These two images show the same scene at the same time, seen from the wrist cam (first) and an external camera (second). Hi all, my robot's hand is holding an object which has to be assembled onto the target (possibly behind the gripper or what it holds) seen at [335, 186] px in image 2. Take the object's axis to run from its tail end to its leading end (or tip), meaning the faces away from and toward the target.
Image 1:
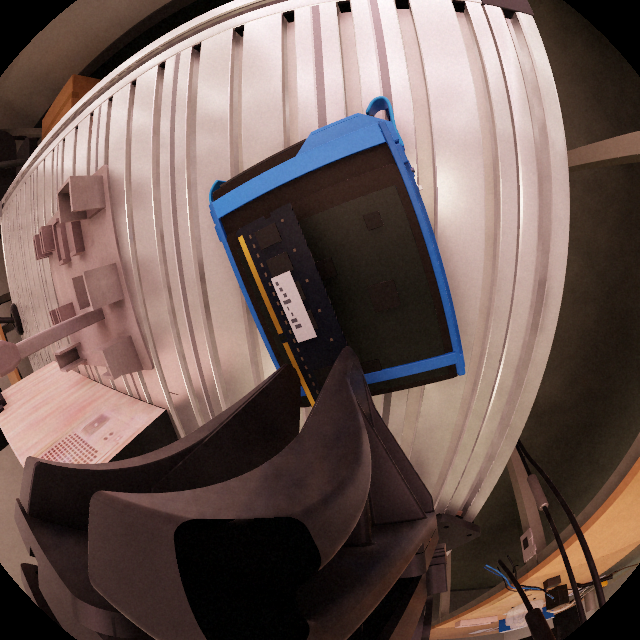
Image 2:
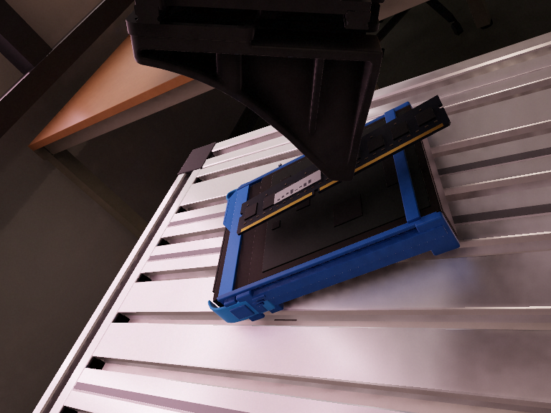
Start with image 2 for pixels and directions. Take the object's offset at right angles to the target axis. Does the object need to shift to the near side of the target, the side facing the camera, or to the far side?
far
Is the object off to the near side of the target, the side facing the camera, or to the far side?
near
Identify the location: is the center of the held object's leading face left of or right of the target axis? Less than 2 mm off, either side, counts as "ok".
right
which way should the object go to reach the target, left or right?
left
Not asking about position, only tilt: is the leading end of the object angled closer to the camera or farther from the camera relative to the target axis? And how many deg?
closer, 3 degrees
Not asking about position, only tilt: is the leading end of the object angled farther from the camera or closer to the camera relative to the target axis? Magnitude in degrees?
closer, 3 degrees
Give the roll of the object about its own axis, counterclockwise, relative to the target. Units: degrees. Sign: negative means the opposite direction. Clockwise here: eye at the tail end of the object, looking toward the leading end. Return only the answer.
+2
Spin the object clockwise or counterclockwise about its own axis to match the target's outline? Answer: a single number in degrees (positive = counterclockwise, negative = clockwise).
-2
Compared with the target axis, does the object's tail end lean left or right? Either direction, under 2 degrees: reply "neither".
neither
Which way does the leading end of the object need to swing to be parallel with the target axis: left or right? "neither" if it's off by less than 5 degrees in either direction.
neither
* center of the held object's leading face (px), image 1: (317, 347)
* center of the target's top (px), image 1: (342, 311)
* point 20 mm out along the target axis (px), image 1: (334, 324)
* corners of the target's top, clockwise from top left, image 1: (228, 253), (406, 180), (459, 372), (295, 405)
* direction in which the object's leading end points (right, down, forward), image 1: [0.23, -0.28, 0.93]
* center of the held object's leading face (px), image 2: (333, 172)
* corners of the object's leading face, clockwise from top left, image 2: (244, 206), (439, 98), (452, 126), (238, 237)
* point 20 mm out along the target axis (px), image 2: (318, 164)
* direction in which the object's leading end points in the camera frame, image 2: [0.59, 0.65, 0.48]
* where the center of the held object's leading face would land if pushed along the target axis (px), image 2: (349, 194)
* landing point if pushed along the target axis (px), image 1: (326, 332)
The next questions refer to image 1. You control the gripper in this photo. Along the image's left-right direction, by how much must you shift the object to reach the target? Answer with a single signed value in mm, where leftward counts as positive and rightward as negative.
-8.6 mm
